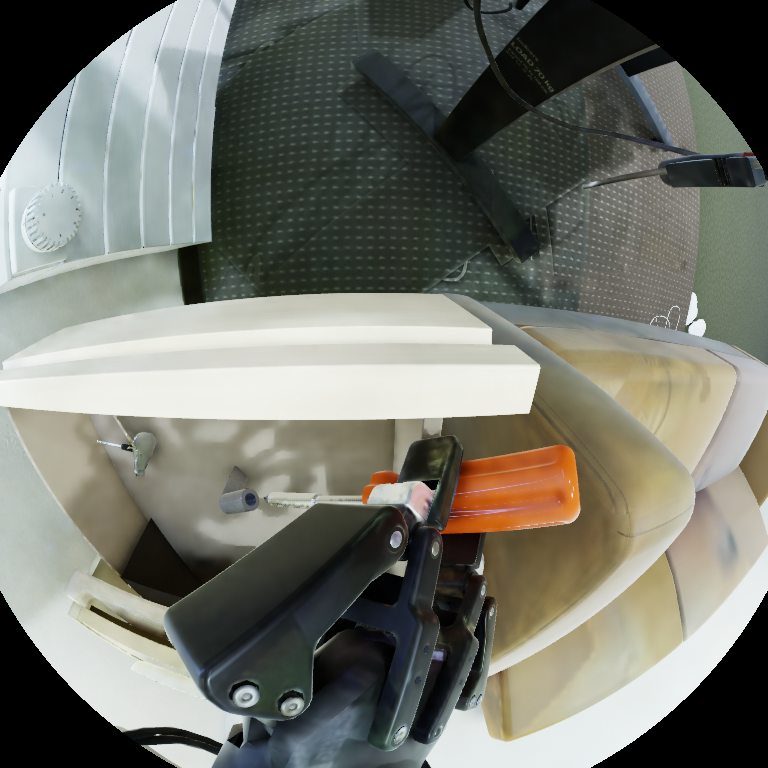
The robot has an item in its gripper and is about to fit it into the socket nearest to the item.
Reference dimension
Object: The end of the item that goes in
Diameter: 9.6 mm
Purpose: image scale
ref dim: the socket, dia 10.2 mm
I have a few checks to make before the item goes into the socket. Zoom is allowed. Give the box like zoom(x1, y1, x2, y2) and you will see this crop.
zoom(210, 470, 310, 570)
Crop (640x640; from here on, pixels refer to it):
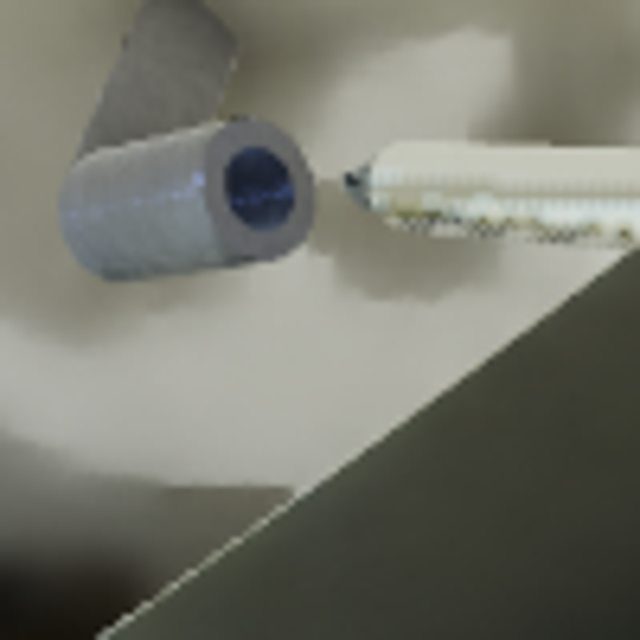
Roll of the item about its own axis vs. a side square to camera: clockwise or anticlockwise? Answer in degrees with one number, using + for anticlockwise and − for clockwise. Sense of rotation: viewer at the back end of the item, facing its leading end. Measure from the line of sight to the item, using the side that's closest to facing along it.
+32
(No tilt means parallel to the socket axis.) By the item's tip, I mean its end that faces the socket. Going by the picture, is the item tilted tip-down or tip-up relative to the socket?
tip-up
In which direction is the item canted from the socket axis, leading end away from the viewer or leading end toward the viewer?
Away
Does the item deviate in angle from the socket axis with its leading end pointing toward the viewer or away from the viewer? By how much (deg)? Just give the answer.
Away, 10 degrees
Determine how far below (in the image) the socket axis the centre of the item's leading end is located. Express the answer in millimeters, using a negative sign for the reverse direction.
+1
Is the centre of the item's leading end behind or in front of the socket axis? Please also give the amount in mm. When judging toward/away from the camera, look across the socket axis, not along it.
In front, 1 mm
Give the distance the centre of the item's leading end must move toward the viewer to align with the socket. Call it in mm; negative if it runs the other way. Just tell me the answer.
-1
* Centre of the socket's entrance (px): (259, 189)
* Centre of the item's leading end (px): (344, 181)
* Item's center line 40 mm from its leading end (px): (559, 196)
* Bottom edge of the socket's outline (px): (270, 231)
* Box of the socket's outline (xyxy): [225, 146, 293, 231]
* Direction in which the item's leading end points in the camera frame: [-0.80, 0.24, 0.55]
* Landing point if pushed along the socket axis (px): (254, 199)
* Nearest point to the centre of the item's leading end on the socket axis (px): (349, 170)
